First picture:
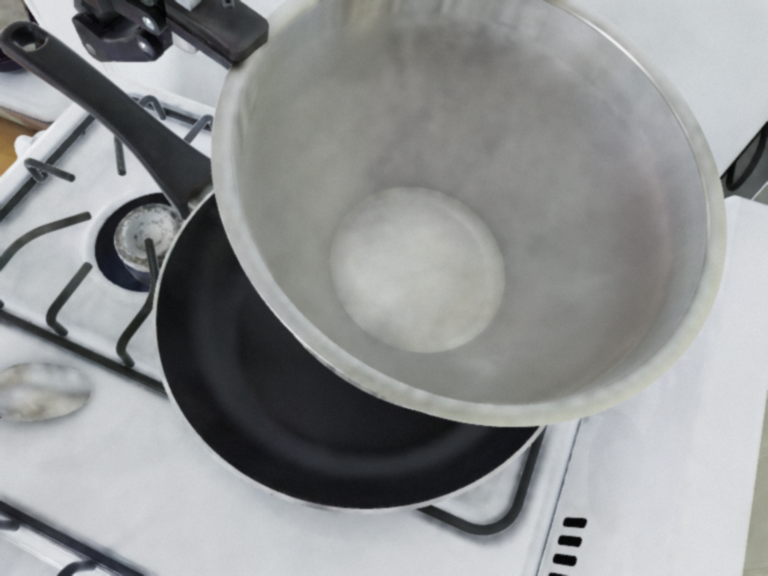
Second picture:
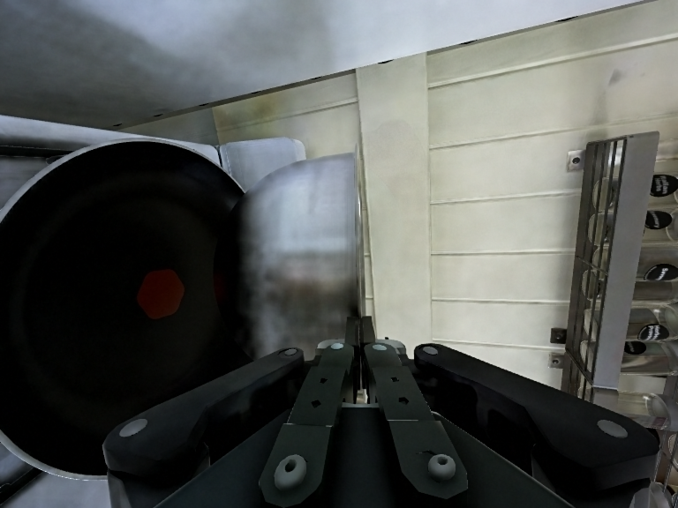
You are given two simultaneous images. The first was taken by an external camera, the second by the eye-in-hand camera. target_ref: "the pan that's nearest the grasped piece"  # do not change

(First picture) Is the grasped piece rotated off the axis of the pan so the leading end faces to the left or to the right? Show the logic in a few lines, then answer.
Leading end at (419, 265)
50 mm back along its center line: (442, 227)
If it were straight, that would be at (427, 215)
The difference has a component of 16.3 px to the right
At about 1.97 px/mm, that's 16.3 / 1.97 = 8.3 mm
Its back end leans asin(8.3 / 50) = 10° that way, so its leading end points to the left
Answer: left

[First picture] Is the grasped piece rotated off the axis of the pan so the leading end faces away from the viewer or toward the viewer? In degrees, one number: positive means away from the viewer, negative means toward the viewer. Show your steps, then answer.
Leading end at (419, 265)
50 mm back along its center line: (442, 227)
If it were straight, that would be at (427, 215)
The difference has a component of 9.3 px toward the viewer
At about 1.62 px/mm, that's 9.3 / 1.62 = 5.7 mm
Its back end leans asin(5.7 / 50) = 7° that way, so its leading end points away from the viewer
Answer: +7
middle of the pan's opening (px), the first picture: (368, 290)
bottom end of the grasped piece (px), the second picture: (243, 271)
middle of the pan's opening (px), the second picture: (197, 293)
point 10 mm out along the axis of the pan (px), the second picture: (205, 293)
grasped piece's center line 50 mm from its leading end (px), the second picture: (294, 270)
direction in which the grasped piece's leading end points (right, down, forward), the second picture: [-0.99, 0.03, 0.10]
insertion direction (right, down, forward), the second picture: [-0.95, 0.03, 0.30]
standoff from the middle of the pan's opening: 33.2 mm
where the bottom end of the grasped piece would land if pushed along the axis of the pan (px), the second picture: (215, 272)
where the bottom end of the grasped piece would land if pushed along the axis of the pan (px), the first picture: (415, 292)
